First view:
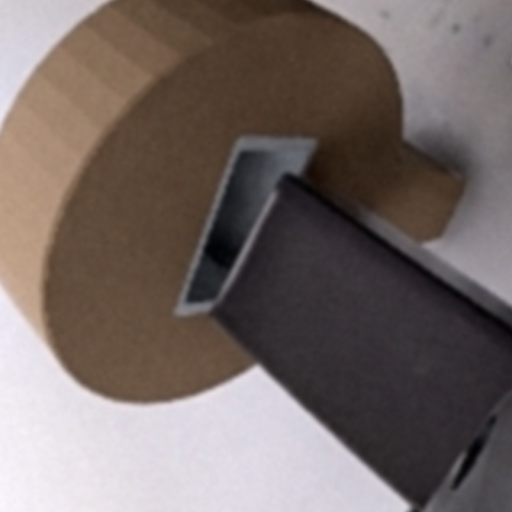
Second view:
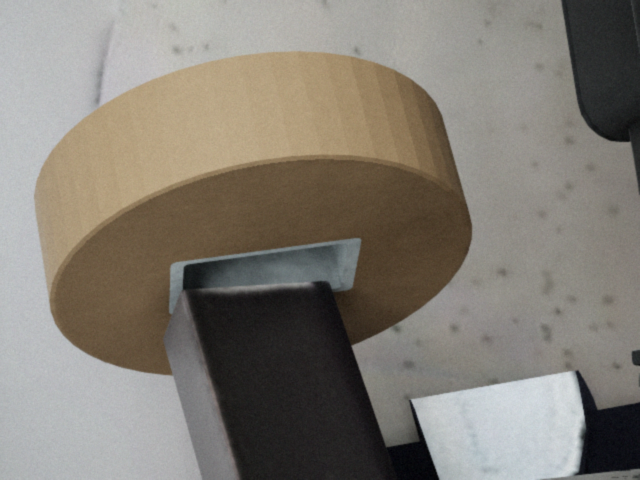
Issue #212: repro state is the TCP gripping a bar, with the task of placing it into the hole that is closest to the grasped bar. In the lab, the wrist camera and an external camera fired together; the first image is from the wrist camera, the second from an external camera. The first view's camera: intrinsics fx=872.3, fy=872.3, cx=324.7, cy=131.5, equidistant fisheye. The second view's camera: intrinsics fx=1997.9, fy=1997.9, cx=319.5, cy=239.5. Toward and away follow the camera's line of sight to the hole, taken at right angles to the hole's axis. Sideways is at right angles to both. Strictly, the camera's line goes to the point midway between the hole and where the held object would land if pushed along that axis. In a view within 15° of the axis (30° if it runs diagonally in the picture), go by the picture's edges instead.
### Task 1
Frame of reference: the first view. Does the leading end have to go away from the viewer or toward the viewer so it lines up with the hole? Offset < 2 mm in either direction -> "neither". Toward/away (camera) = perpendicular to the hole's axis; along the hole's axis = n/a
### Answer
Toward
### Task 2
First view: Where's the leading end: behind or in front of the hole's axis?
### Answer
Behind
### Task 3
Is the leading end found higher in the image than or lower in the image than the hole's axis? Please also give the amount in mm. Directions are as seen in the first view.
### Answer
0.1 mm lower
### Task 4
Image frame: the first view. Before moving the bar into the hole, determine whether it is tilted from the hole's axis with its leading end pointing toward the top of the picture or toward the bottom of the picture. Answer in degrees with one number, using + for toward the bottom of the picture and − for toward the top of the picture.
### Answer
0
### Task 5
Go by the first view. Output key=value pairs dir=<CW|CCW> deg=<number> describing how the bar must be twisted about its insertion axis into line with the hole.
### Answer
dir=CCW deg=13
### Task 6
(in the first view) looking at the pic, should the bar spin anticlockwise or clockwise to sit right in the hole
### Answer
anticlockwise
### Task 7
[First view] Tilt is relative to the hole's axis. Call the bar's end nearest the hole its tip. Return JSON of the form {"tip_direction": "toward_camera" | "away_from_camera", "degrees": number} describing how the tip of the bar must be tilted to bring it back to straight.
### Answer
{"tip_direction": "toward_camera", "degrees": 7}
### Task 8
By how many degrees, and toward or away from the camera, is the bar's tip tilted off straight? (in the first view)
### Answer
7 degrees, away from the camera.
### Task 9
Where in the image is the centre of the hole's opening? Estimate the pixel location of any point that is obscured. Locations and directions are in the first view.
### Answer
[245, 228]
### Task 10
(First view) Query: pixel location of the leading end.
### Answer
[273, 251]
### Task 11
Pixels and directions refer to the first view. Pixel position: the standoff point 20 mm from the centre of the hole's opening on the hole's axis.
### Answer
[300, 273]
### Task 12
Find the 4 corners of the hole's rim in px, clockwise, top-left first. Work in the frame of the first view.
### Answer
[239, 149], [309, 150], [251, 294], [182, 305]
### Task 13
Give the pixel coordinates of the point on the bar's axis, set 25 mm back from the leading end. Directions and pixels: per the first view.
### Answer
[337, 303]
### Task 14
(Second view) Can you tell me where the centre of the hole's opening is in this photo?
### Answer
[264, 276]
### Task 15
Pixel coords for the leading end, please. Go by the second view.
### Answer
[245, 308]
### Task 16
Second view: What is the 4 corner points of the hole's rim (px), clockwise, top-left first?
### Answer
[183, 264], [348, 242], [340, 287], [181, 309]
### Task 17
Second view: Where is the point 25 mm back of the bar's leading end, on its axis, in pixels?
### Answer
[270, 387]
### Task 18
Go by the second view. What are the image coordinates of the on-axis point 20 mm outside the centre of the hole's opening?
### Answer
[278, 344]
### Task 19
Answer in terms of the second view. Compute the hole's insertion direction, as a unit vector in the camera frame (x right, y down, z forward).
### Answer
[-0.20, -0.85, 0.49]
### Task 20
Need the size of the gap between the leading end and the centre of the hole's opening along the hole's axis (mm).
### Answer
3.8
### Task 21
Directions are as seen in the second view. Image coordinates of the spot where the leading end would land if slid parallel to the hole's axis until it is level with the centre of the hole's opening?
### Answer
[242, 295]
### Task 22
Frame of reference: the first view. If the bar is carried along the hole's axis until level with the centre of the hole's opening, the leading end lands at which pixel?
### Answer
[264, 243]
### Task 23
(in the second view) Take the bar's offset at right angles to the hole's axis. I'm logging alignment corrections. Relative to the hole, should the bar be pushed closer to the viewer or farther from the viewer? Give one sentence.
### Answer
It should be pushed closer to the viewer.
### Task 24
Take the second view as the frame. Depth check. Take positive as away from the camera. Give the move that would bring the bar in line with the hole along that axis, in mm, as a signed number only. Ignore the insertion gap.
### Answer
-7.8
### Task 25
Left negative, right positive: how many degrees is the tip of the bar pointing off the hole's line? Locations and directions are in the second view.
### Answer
-5°
